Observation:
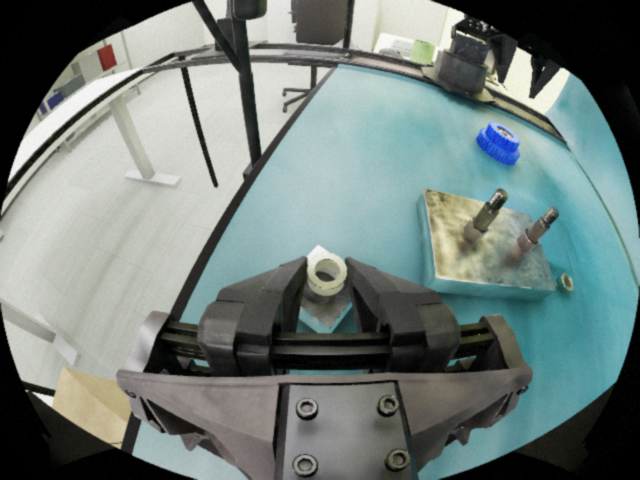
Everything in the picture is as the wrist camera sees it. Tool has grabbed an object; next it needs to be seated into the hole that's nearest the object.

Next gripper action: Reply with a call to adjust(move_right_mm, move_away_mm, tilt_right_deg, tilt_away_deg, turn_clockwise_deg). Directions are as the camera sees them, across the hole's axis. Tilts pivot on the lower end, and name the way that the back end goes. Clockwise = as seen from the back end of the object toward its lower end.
adjust(-4.0, -3.5, 0, 2, 0)
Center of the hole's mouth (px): (319, 284)
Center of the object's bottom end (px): (326, 278)
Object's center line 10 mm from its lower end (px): (327, 271)
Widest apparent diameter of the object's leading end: 38 px
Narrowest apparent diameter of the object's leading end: 35 px
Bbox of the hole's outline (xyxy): [298, 266, 339, 303]
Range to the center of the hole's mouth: 16.8 cm
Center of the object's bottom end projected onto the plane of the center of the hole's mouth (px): (325, 280)
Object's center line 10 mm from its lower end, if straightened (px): (327, 270)
